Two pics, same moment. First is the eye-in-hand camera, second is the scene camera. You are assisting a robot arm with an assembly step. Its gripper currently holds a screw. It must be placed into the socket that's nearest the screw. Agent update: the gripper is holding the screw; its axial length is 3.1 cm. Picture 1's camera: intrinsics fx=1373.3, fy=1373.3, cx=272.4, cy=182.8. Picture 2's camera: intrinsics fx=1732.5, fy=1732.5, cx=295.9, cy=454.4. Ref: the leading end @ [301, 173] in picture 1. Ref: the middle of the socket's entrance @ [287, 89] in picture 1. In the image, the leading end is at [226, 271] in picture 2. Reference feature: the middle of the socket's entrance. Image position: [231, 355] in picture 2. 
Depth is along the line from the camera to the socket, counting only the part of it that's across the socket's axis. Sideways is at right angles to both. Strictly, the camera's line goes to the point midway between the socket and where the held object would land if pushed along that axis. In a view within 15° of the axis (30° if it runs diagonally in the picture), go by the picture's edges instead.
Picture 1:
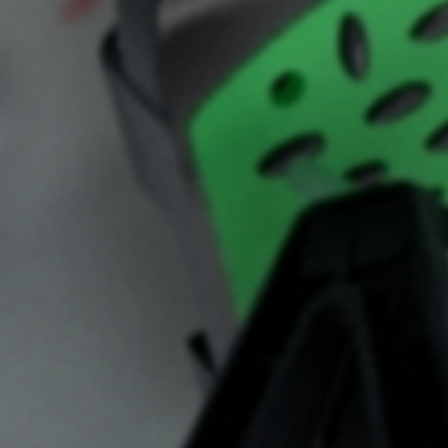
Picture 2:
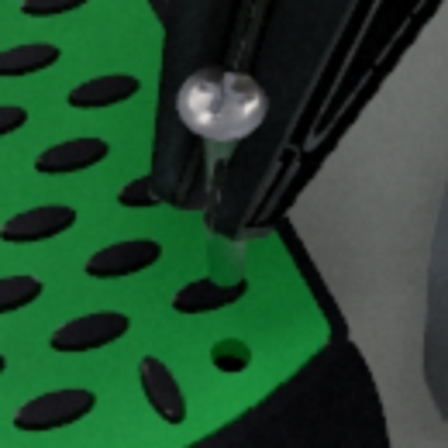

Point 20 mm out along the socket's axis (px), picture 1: [393, 182]
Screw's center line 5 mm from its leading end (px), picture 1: [329, 191]
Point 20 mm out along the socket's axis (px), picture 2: [243, 237]
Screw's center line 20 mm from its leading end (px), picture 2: [224, 162]
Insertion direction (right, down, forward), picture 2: [-0.09, 0.51, 0.86]
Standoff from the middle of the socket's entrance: 0.45 cm
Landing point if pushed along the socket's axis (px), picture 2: [224, 296]
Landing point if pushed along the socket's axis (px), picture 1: [280, 153]

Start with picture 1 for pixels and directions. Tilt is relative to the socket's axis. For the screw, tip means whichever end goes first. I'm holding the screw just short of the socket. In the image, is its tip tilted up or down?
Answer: Down

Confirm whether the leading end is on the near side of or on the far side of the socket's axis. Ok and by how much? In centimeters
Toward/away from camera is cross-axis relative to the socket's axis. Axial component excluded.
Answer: 0.52 cm to the far side

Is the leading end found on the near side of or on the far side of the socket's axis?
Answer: Far side

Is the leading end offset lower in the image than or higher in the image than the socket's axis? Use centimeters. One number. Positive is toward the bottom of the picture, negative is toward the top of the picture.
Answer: 0.54
